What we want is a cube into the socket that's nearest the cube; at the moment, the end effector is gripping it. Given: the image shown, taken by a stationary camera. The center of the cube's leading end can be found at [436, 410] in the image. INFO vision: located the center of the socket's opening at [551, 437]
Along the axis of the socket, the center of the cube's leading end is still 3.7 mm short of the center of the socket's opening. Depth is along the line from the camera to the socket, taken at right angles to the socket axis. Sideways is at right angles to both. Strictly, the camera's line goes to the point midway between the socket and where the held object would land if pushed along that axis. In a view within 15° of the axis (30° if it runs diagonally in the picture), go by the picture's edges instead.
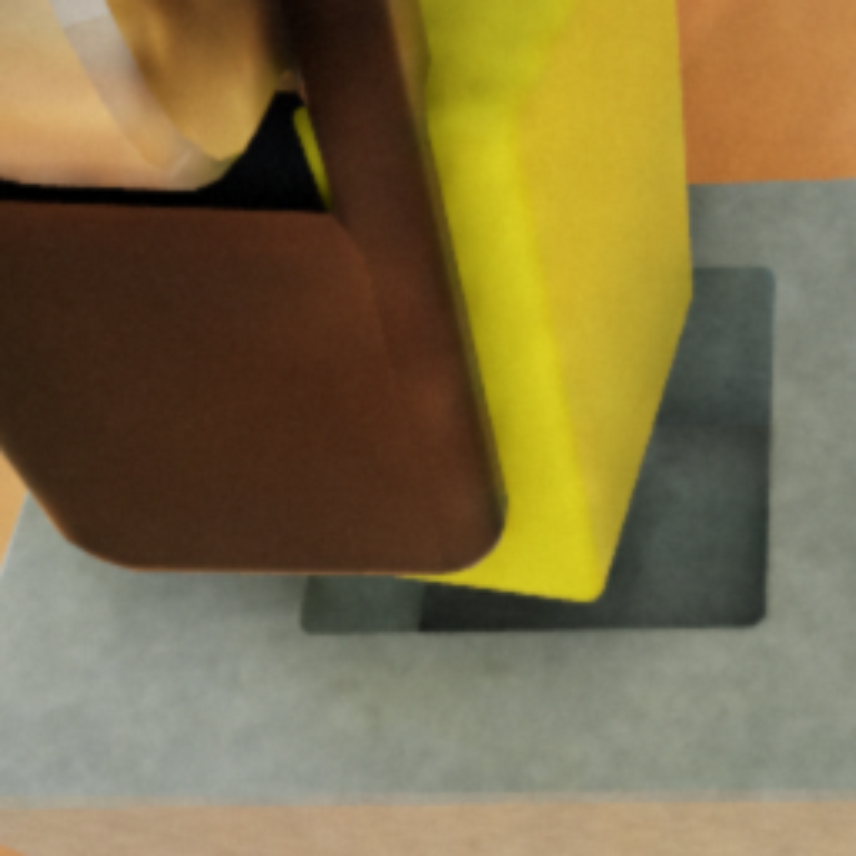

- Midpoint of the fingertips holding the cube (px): [382, 331]
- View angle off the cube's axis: 50°
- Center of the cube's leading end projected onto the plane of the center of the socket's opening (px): [455, 446]
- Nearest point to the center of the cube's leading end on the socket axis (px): [536, 401]

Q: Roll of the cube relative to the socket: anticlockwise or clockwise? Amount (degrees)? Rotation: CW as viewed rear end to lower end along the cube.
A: Clockwise, 8°

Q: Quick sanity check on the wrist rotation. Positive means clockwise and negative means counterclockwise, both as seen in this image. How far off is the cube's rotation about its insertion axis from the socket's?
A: 8°

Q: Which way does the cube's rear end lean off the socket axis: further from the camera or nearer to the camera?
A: Further

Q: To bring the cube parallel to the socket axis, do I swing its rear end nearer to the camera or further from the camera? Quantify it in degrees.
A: Nearer, 5°

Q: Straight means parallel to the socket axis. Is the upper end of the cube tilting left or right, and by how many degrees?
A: Right, 8 degrees

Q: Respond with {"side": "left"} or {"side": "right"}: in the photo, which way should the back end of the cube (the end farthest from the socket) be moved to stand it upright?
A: {"side": "left"}

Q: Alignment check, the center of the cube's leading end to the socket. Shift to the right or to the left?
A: Right

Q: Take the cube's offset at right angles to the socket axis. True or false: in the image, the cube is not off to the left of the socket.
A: False

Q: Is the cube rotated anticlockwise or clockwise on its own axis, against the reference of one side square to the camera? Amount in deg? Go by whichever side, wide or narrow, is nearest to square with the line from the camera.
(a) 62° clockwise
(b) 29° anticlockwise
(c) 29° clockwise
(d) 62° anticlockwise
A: c
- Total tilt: 9°
